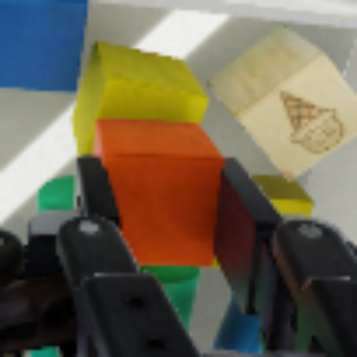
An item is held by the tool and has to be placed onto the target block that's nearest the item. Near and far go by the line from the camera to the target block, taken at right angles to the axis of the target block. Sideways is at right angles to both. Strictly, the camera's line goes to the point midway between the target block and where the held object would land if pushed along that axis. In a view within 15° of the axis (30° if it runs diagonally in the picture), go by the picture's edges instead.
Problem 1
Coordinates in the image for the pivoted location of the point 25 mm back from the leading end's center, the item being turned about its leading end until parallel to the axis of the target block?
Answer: [164, 217]
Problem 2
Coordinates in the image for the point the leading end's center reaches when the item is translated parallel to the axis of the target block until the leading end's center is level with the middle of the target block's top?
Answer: [136, 156]
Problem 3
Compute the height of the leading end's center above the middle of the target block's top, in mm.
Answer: 7.5 mm
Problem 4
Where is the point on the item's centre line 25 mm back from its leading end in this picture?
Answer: [160, 207]
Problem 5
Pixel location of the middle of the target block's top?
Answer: [144, 133]
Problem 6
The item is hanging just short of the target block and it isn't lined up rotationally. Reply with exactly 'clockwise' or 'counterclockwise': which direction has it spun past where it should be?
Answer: counterclockwise
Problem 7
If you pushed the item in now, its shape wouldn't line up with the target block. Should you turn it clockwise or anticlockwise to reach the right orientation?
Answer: Turn it clockwise.
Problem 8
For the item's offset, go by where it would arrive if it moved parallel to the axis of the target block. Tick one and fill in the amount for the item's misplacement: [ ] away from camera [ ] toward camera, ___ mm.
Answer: Away from camera, 5.9 mm
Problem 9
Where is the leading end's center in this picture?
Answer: [142, 168]
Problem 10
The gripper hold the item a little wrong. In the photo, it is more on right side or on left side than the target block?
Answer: Left side
